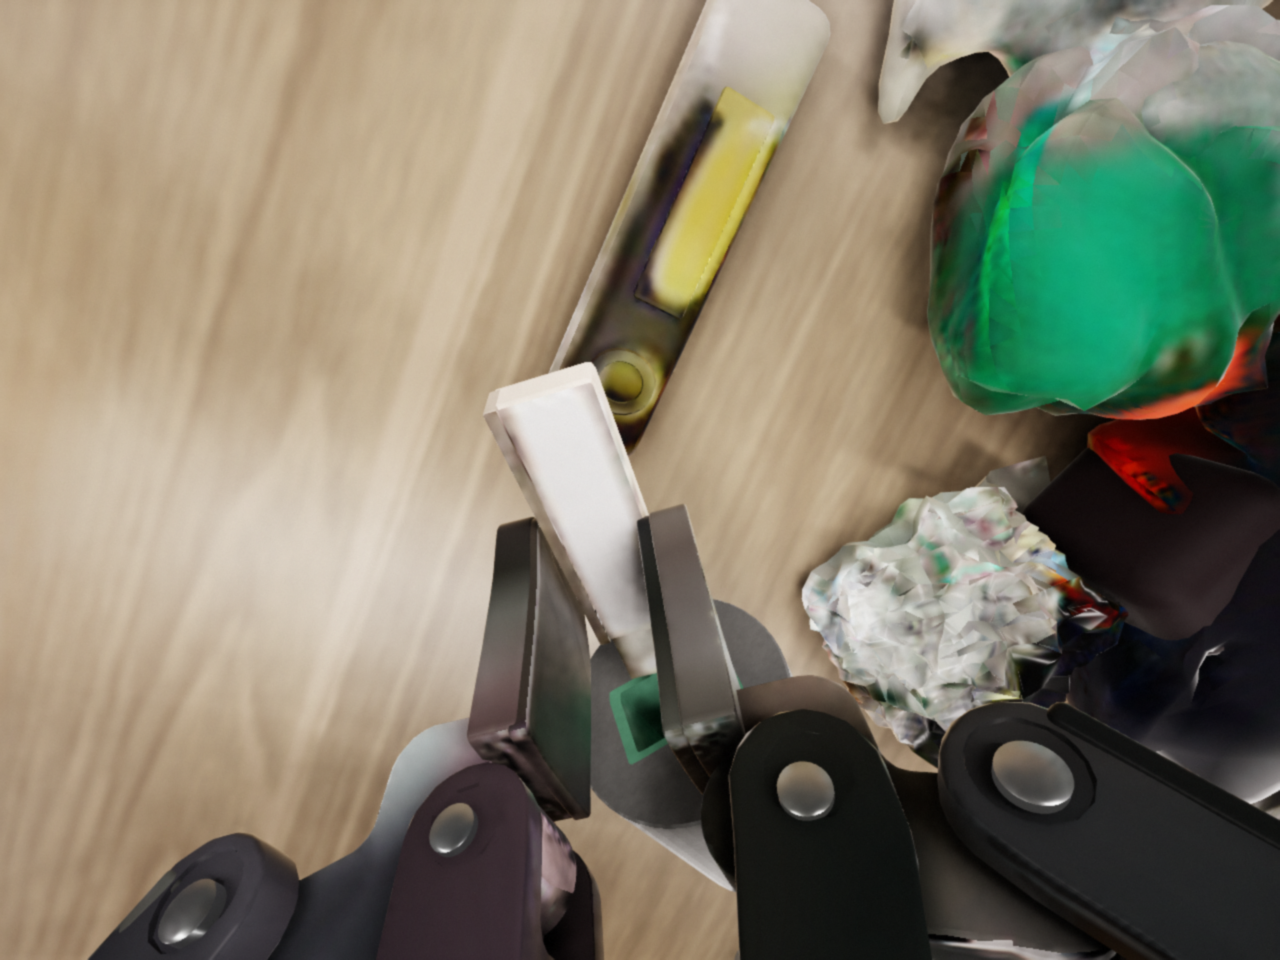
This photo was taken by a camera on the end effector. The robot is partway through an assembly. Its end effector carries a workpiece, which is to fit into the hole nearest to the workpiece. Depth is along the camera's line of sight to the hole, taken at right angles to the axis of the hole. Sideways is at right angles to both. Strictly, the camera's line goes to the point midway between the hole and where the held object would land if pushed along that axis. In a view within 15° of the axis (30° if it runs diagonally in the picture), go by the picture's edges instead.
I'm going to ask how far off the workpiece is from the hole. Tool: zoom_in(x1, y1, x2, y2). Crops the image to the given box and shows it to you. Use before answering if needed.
zoom_in(390, 390, 820, 820)
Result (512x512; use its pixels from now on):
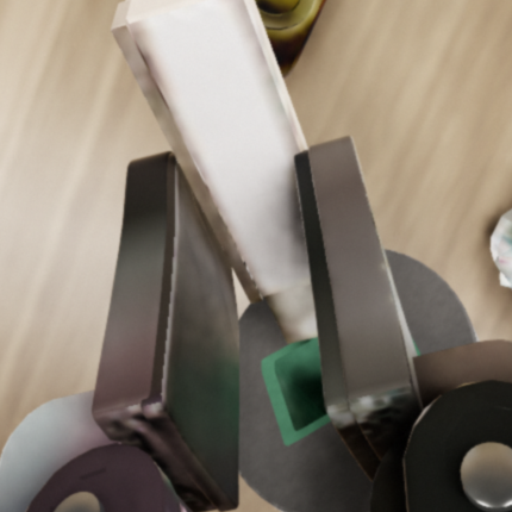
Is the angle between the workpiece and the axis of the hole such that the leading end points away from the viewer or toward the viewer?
Toward
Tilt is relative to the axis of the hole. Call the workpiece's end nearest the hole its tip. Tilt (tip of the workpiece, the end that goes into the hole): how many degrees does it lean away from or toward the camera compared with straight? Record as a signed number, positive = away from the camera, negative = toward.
-5°
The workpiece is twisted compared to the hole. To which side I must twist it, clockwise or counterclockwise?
Counterclockwise
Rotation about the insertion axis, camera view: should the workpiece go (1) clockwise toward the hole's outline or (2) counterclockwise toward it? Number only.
2
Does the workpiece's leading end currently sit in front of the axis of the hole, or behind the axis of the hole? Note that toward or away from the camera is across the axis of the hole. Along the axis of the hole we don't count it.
Behind
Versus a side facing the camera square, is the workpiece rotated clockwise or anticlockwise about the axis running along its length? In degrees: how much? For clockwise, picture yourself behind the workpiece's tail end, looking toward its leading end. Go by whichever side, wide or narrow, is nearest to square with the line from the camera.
13° clockwise
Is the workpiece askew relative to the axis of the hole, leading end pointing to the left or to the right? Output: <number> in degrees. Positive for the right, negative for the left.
-9
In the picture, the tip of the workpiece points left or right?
left
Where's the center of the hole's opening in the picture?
(339, 365)
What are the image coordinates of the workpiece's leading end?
(322, 324)
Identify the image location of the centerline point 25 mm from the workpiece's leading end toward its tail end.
(273, 210)
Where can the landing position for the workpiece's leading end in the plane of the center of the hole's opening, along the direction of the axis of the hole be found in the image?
(324, 327)
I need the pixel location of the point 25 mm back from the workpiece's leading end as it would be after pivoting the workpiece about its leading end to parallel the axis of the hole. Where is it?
(255, 237)
